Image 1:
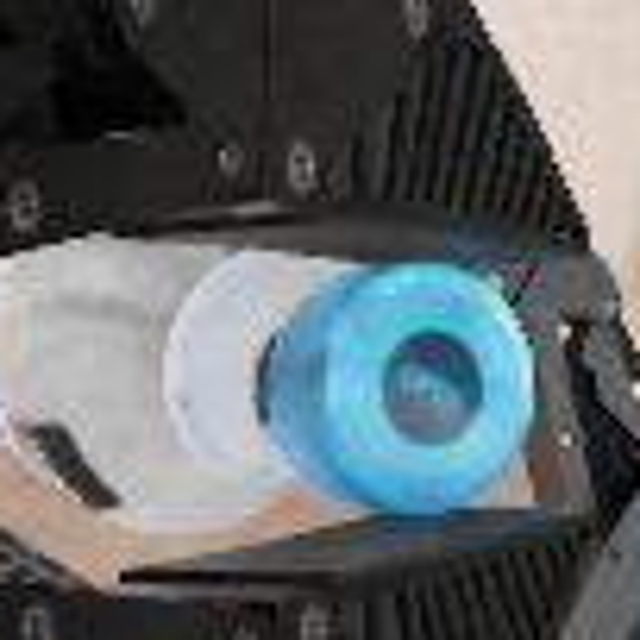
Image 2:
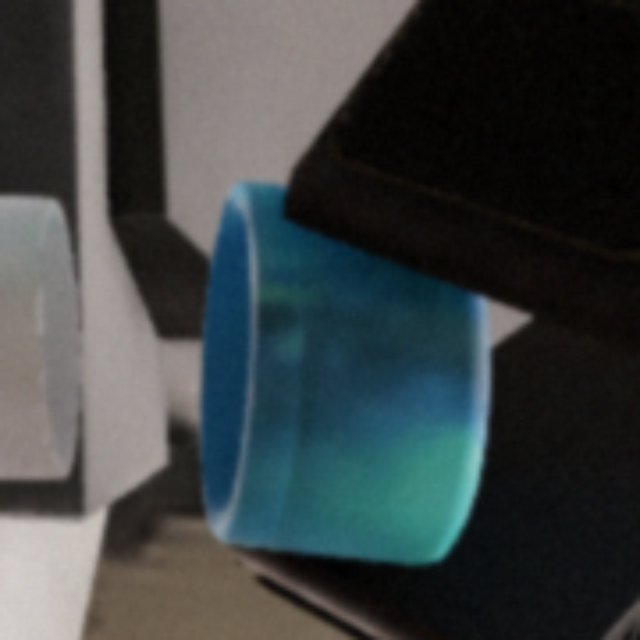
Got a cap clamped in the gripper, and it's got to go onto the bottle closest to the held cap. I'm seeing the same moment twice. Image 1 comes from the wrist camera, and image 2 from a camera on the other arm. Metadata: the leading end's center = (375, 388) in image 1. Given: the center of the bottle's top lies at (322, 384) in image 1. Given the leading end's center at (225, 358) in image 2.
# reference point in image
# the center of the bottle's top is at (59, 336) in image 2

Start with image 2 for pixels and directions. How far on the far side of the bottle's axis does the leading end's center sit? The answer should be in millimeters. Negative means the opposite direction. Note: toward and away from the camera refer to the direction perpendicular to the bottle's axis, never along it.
1

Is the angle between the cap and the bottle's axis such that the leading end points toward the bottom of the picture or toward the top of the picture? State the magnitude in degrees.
up, 6°

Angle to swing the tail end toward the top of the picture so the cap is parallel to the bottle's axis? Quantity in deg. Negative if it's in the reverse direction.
6

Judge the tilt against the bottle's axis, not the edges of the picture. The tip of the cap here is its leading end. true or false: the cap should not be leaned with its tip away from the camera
false

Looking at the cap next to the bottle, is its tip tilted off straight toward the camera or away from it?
Its tip is tilted off toward the camera.

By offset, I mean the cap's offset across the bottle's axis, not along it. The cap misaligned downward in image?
Yes
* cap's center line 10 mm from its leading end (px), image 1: (408, 388)
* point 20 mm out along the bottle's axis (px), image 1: (397, 412)
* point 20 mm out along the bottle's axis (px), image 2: (302, 338)
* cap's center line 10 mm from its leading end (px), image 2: (350, 372)
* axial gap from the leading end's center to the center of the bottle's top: 14 mm
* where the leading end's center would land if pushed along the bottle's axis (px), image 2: (61, 356)
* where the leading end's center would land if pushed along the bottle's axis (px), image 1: (325, 370)
